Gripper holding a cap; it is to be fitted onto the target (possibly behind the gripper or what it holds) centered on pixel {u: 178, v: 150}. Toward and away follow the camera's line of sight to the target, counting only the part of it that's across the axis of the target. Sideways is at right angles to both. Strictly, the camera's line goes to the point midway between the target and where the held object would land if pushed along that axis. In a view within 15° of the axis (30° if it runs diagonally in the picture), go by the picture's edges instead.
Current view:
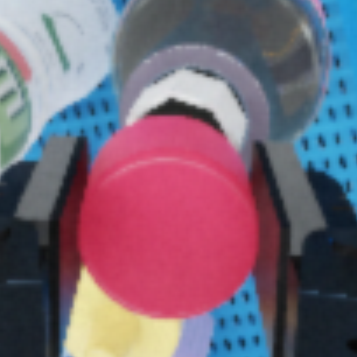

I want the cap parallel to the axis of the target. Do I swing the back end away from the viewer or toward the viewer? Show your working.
Leading end at (168, 193)
20 mm back along its center line: (168, 238)
If it were straight, that would be at (148, 238)
The difference has a component of 7.4 px toward the viewer
At about 5.59 px/mm, that's 7.4 / 5.59 = 1.3 mm
Its back end leans asin(1.3 / 20) = 4° that way, so its leading end points away from the viewer
Answer: away
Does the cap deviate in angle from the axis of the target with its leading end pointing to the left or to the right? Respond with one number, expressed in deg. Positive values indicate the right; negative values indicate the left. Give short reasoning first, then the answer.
Leading end at (168, 193)
20 mm back along its center line: (168, 238)
If it were straight, that would be at (148, 238)
The difference has a component of 17.9 px to the right
At about 6.15 px/mm, that's 17.9 / 6.15 = 2.9 mm
Its back end leans asin(2.9 / 20) = 8° that way, so its leading end points to the left
Answer: -8
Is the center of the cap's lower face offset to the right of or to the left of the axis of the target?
right
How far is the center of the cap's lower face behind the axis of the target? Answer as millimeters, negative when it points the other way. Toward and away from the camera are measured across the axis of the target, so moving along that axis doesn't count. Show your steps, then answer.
Leading end at (168, 193), target at (178, 150)
Gap along the axis ≈ 14.0 mm
Pushed straight on, it lands at (179, 167)
Its miss has a component of 15.0 px away from the viewer
Scale that way ≈ 4.66 px/mm
Offset = 15.0 / 4.66 = 3.2 mm
Answer: 3.2
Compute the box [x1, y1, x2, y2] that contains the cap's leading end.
[88, 115, 249, 268]
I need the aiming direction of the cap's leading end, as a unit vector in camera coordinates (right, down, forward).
[0.04, -0.17, 0.99]
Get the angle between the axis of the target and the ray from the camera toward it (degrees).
21
